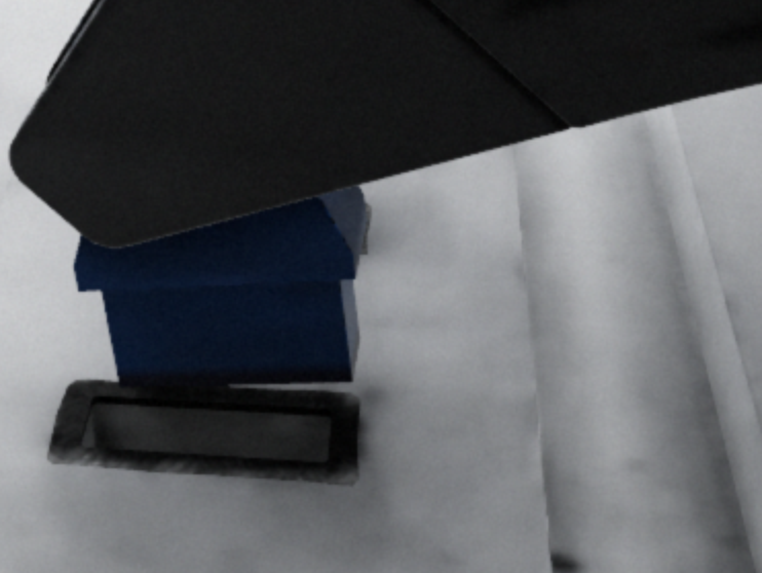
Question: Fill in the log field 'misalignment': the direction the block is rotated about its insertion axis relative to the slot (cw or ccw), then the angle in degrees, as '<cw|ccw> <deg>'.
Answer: cw 3

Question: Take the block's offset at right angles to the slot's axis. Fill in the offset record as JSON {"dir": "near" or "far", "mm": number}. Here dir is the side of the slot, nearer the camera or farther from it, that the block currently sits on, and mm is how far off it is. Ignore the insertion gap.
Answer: {"dir": "far", "mm": 3.2}

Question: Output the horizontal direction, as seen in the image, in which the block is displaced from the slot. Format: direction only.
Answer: right

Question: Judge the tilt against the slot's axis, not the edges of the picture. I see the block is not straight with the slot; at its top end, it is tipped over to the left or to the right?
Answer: It is tipped to the left.
